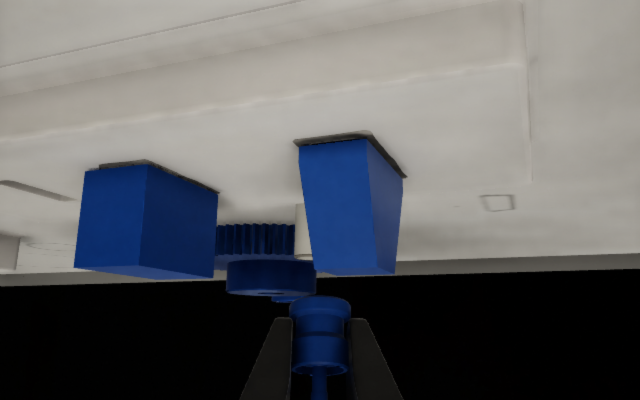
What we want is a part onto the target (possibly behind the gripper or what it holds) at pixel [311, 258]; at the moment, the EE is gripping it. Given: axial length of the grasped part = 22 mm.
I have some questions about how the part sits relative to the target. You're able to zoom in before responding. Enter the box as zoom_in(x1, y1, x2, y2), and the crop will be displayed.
zoom_in(230, 190, 440, 400)
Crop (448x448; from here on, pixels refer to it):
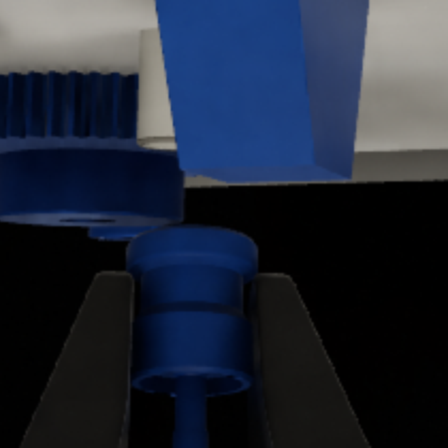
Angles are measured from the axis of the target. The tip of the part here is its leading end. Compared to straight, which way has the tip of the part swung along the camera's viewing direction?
Away from the camera
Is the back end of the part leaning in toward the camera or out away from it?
toward
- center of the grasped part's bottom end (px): (192, 244)
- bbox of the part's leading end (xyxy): [127, 223, 257, 264]
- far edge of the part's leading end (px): (191, 264)
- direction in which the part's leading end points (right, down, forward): [0.01, -0.87, 0.48]
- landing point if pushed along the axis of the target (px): (193, 147)
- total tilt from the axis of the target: 15.4°
